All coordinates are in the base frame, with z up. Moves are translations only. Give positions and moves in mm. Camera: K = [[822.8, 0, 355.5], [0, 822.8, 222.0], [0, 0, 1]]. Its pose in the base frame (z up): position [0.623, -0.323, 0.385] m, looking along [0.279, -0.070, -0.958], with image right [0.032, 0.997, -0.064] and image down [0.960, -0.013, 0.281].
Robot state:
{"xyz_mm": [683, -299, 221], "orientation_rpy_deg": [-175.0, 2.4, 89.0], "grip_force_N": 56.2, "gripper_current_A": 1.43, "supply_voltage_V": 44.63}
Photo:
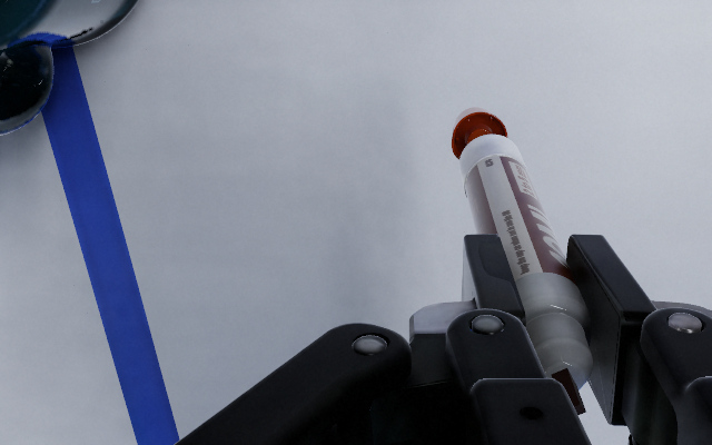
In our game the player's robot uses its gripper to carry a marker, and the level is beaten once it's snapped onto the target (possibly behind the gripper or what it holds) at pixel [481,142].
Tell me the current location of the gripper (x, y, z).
[683, -299, 221]
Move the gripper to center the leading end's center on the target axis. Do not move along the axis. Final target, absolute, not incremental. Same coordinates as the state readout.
[683, -299, 221]
